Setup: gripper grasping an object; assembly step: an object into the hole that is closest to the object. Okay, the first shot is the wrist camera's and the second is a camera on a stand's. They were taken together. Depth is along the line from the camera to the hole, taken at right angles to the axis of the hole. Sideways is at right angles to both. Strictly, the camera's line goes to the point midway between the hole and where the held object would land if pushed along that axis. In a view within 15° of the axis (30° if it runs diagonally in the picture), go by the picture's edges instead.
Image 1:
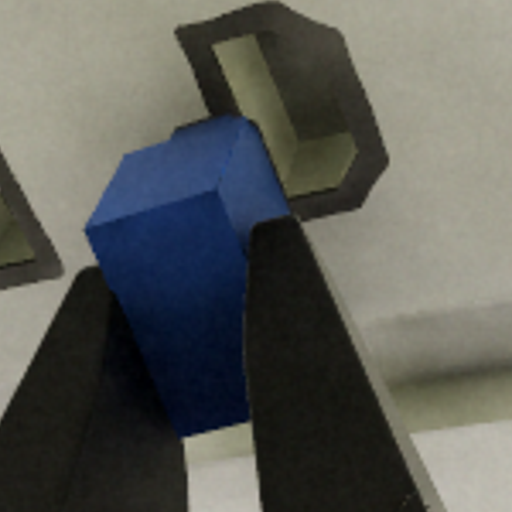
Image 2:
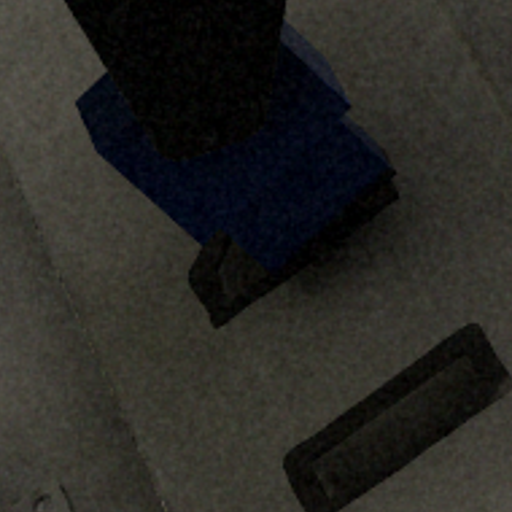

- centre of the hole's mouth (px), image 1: (290, 116)
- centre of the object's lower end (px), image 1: (242, 191)
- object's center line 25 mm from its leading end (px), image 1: (199, 311)
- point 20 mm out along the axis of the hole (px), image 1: (245, 235)
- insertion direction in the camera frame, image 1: [0.26, -0.59, 0.77]
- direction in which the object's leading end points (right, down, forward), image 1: [0.19, -0.45, 0.87]
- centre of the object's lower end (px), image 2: (329, 210)
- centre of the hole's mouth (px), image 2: (286, 225)
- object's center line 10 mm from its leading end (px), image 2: (266, 153)
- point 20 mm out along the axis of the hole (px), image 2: (186, 105)
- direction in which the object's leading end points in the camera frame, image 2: [0.67, 0.60, 0.43]
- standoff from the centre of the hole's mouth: 3 mm
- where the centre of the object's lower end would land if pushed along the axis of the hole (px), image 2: (345, 229)
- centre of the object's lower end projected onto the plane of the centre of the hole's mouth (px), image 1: (249, 174)
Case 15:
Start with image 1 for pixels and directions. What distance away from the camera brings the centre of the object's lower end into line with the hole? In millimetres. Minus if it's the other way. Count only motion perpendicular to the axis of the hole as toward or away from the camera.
-8
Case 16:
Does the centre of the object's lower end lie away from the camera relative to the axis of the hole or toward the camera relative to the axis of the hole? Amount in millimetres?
away, 8 mm
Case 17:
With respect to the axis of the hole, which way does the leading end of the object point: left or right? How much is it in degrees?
left, 0.8 degrees
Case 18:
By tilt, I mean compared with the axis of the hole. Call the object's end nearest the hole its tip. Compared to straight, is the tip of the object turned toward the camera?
No
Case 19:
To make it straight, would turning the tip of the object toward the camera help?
Yes
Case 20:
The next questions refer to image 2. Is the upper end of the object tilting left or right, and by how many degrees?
Left, 6.9 degrees
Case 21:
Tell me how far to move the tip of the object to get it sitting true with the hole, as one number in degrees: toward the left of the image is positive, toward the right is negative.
6.9°
